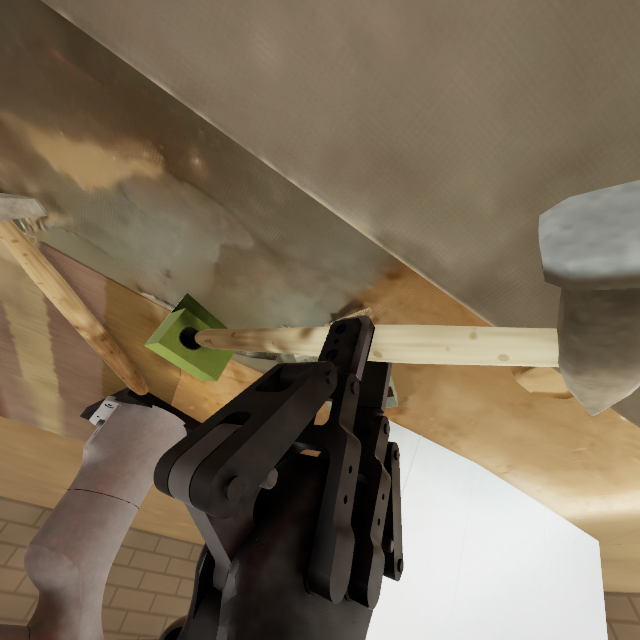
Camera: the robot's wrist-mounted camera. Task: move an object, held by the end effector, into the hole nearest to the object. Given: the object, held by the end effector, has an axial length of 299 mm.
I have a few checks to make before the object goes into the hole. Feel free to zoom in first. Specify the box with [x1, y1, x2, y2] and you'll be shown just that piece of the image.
[160, 300, 270, 410]
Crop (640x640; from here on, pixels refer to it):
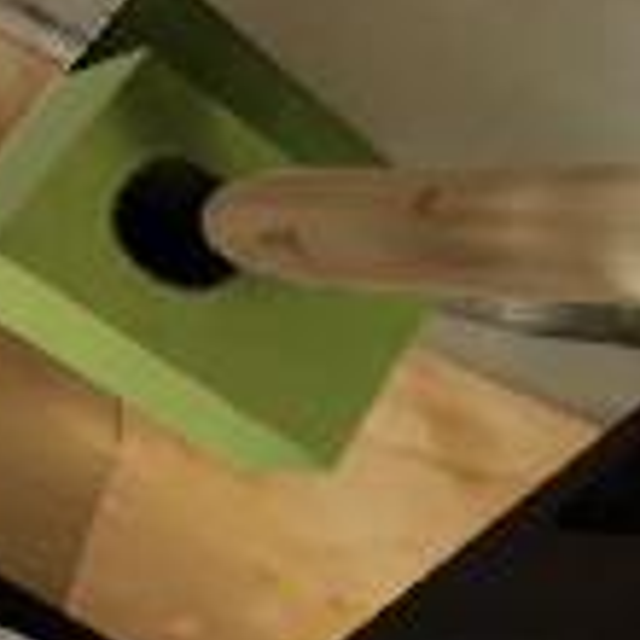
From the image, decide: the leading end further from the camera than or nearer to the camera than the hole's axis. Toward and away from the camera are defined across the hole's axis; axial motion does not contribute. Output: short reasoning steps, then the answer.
Leading end at (244, 225), hole at (184, 225)
Gap along the axis ≈ 9.5 mm
Pushed straight in, it lands at (219, 229)
Its miss has a component of 33.8 px further from the camera
Scale that way ≈ 5.66 px/mm
Offset = 33.8 / 5.66 = 6.0 mm
So: further
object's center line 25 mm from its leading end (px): (319, 226)
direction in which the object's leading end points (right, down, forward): [-0.77, 0.03, 0.64]
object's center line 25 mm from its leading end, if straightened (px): (317, 212)
